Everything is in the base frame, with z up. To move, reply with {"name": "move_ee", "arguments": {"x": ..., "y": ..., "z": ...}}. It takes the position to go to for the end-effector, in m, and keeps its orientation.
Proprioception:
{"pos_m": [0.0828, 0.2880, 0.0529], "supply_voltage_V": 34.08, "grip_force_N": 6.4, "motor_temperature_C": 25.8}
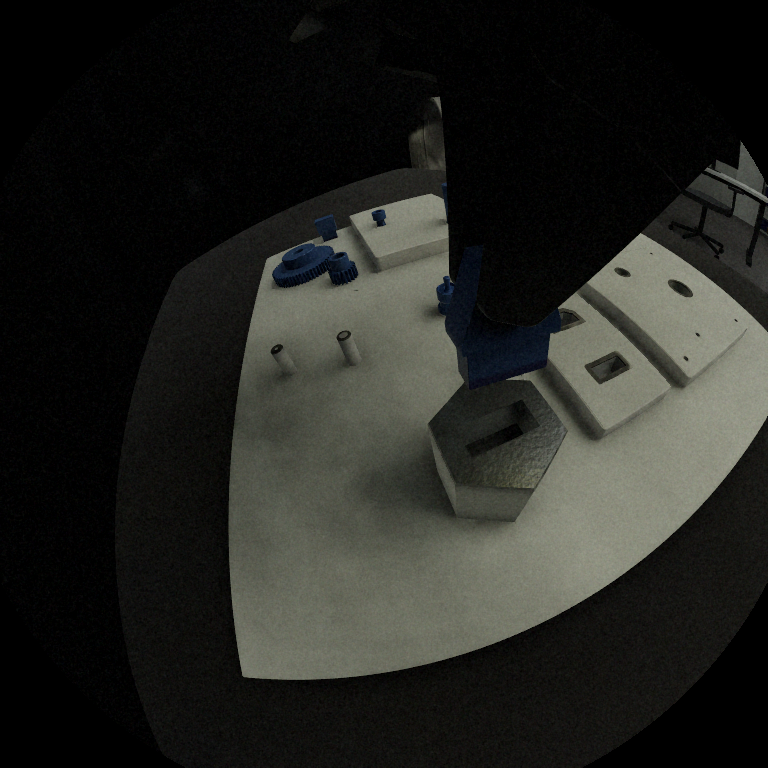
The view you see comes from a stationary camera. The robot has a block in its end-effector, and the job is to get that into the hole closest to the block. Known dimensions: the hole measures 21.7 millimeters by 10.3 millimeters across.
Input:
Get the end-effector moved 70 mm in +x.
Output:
{"name": "move_ee", "arguments": {"x": 0.1528, "y": 0.2880, "z": 0.0529}}
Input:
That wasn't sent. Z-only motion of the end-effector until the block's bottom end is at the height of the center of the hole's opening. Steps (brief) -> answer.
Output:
Now at [0.0828, 0.2880, 0.0529]
Move by [0.0000, 0.0000, -0.0238]
x: 0.0828 + 0.0000 = 0.0828
y: 0.2880 + 0.0000 = 0.2880
z: 0.0529 - 0.0238 = 0.0291
Final answer: {"name": "move_ee", "arguments": {"x": 0.0828, "y": 0.2880, "z": 0.0291}}
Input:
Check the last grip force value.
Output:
6.4 N
